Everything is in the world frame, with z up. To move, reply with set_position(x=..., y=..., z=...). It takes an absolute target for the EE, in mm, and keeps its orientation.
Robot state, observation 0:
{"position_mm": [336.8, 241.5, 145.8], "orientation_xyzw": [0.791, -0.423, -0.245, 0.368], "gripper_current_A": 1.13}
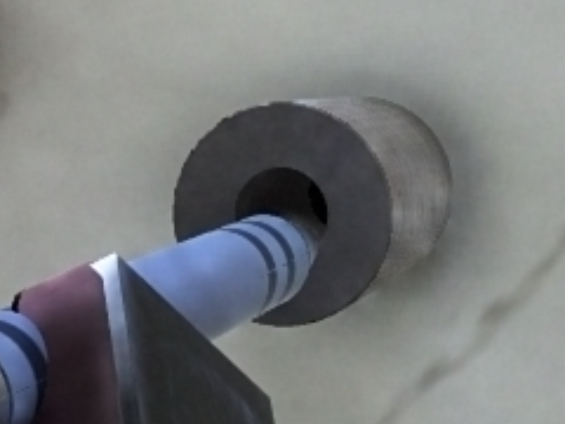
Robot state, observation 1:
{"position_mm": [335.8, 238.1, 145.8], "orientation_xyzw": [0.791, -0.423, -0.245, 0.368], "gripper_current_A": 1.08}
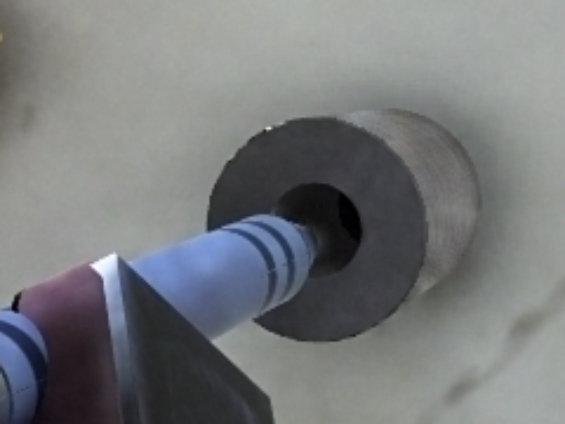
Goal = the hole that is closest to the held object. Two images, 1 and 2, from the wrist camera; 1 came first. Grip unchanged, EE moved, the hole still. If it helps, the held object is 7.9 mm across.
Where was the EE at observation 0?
[336.8, 241.5, 145.8]
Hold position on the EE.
set_position(x=335.8, y=238.1, z=145.8)
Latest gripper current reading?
1.08 A
